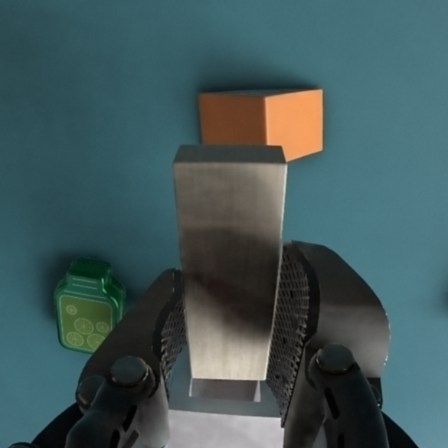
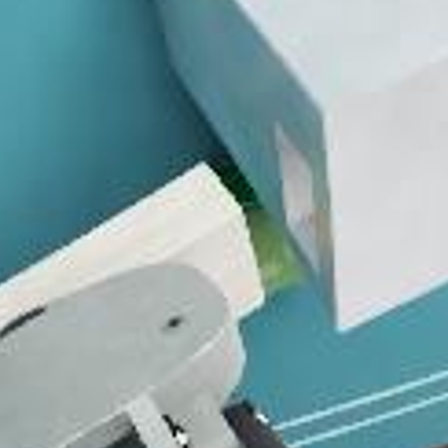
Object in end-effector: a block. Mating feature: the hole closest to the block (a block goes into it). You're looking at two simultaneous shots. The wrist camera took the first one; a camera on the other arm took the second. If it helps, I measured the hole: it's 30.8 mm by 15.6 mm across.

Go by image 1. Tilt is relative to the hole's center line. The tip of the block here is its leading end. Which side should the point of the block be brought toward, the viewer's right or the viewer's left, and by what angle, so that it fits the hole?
The viewer's left, 4°
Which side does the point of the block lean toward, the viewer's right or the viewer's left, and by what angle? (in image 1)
The viewer's right, 4°
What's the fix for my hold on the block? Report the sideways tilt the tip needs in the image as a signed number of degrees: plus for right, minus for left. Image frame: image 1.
-4°
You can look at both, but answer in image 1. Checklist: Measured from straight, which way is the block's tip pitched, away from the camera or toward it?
The tip is pitched 6° away from the camera.
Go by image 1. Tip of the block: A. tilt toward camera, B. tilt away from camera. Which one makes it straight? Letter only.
A
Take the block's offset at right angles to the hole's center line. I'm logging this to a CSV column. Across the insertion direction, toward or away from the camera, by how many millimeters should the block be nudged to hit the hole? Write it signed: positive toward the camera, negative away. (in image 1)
-2
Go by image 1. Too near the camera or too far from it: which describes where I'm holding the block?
Too near the camera.
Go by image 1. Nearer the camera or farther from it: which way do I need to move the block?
Farther from it.
